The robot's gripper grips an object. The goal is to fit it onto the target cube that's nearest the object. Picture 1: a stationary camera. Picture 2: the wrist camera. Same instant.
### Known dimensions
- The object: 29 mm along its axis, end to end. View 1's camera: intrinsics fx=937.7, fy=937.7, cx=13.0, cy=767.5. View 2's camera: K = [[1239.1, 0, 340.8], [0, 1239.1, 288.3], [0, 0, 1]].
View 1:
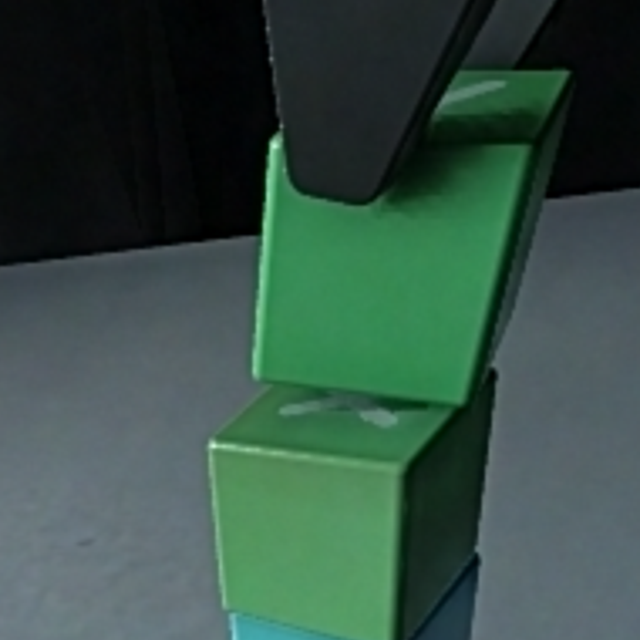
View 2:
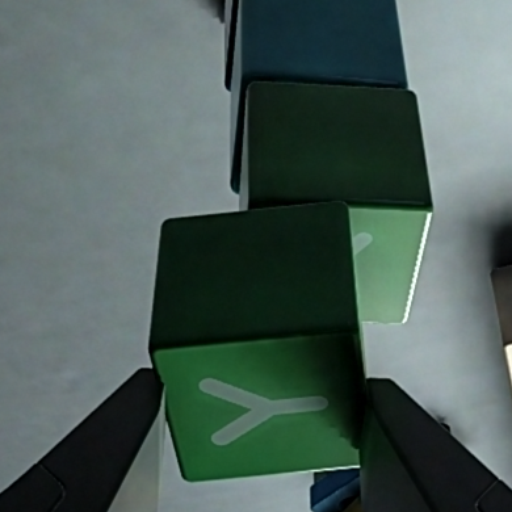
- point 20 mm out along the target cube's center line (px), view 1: (352, 245)

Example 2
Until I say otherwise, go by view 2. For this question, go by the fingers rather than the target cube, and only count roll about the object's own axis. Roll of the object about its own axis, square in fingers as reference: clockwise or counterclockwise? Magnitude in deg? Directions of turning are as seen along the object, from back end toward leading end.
counterclockwise, 11 degrees
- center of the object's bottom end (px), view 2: (265, 278)
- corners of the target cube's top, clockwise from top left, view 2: (247, 198), (437, 206), (408, 327), (238, 322)
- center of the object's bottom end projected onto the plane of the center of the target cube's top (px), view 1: (382, 366)

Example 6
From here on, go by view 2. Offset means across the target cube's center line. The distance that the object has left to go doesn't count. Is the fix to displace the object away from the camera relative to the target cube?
Yes

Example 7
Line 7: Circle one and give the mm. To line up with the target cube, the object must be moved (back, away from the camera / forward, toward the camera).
Back, away from the camera, 0.8 mm
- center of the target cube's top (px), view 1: (350, 402)
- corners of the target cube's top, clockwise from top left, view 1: (201, 441), (303, 350), (503, 362), (409, 468)
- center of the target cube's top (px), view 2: (333, 267)
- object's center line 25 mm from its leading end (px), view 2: (265, 389)
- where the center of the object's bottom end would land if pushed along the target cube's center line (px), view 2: (265, 267)
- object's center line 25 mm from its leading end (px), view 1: (419, 144)
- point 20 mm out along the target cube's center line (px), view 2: (339, 363)
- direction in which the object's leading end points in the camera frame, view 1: [0.11, 0.67, 0.73]

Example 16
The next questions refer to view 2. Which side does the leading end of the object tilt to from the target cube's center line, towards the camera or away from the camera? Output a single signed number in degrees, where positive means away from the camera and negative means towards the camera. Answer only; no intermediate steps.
8
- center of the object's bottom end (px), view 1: (383, 349)
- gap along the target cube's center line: 2.6 mm

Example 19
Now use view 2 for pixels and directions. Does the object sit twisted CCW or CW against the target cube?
It sits twisted 11° CCW.

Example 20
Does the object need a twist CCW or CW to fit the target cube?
It needs an 11° twist CW.
